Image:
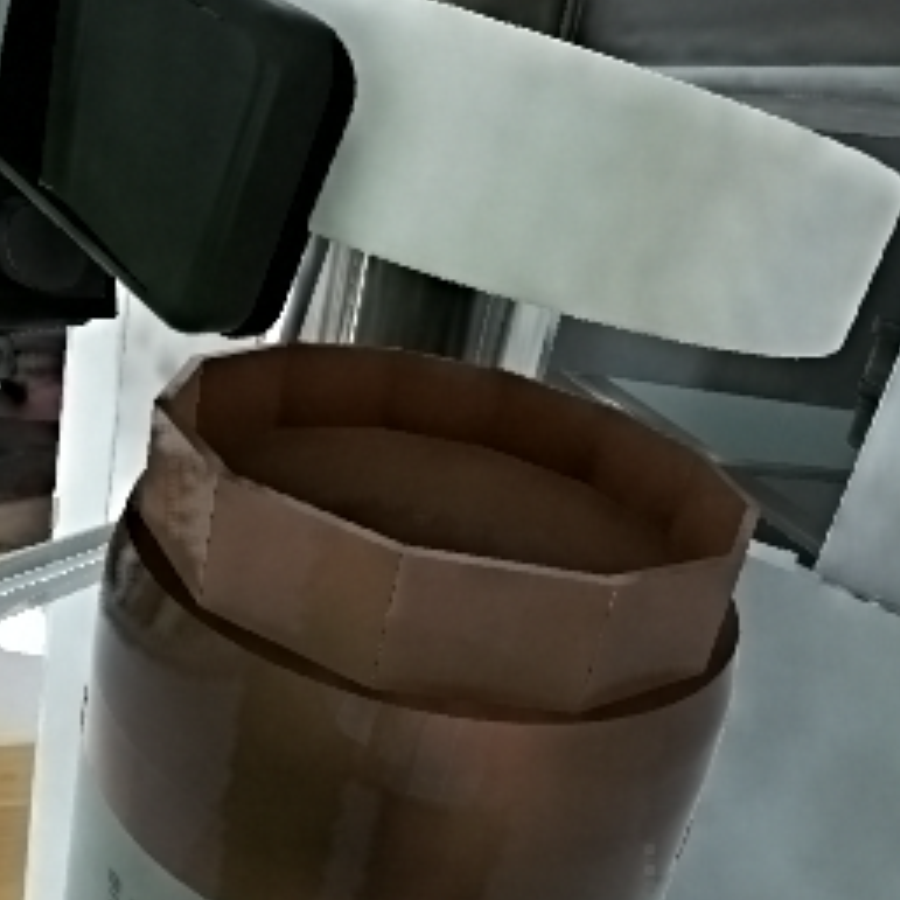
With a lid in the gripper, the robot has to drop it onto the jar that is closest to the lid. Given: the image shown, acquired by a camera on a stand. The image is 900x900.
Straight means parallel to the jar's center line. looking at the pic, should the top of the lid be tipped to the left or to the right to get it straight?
left

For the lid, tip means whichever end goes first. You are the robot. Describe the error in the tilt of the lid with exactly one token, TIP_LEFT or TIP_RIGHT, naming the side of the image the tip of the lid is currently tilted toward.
TIP_LEFT

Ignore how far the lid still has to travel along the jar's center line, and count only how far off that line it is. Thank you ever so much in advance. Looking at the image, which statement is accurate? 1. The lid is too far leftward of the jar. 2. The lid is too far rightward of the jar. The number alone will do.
1

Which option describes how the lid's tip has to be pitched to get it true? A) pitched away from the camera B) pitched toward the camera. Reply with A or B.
B

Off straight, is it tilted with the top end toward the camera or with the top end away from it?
Top toward
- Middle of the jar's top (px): (470,430)
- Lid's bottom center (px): (497,225)
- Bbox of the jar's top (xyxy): [159, 341, 757, 581]
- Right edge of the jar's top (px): (752,496)
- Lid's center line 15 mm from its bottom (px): (539,79)
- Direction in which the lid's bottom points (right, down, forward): [-0.29, 0.89, 0.35]
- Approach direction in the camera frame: [-0.23, 0.92, 0.31]
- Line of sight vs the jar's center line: 72°
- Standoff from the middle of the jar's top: 22.7 mm
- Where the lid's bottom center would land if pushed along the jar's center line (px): (451,422)
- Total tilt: 4°
